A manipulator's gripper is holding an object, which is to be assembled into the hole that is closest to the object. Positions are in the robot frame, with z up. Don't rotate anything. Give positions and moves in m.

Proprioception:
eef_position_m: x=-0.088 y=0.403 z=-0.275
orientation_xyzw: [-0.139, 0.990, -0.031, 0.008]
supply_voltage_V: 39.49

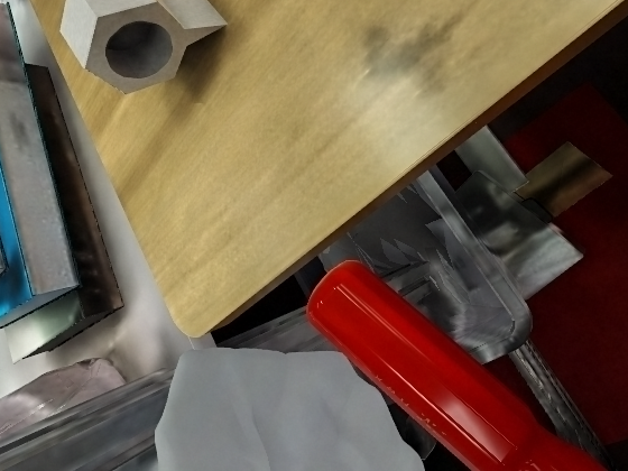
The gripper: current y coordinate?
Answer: 0.403
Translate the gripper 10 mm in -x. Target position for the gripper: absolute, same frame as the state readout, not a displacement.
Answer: x=-0.098 y=0.403 z=-0.275
